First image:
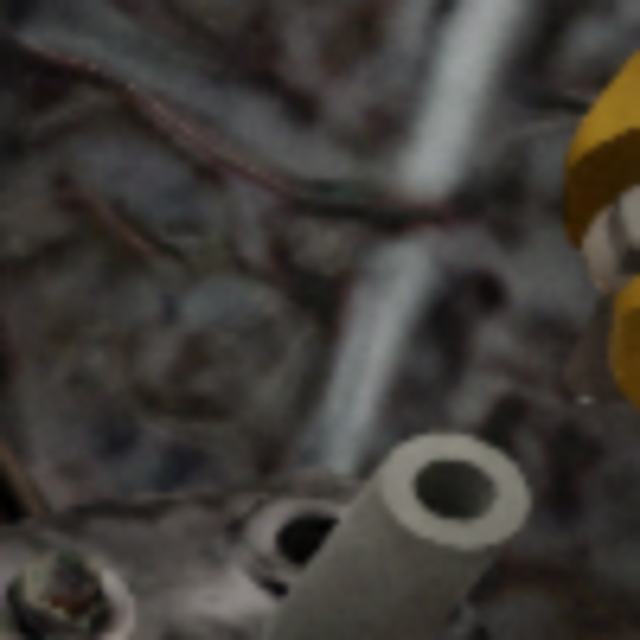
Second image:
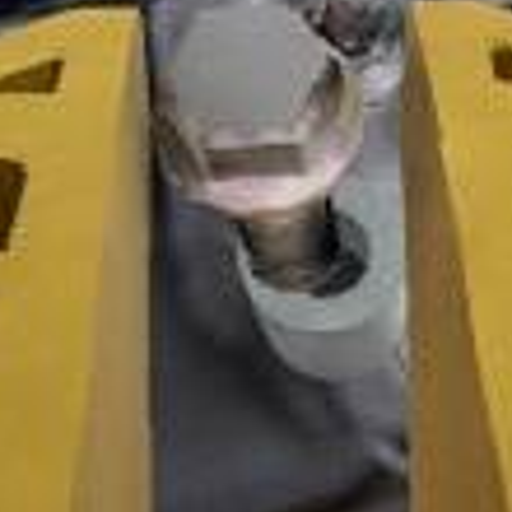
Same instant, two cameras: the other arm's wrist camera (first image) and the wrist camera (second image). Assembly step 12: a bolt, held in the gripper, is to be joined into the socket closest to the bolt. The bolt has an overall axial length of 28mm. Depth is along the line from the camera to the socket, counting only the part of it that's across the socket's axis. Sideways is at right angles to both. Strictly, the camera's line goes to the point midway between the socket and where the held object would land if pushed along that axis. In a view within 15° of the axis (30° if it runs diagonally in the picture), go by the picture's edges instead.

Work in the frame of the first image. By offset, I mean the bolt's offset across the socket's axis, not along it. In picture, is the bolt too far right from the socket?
Yes
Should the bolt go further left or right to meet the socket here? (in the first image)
left
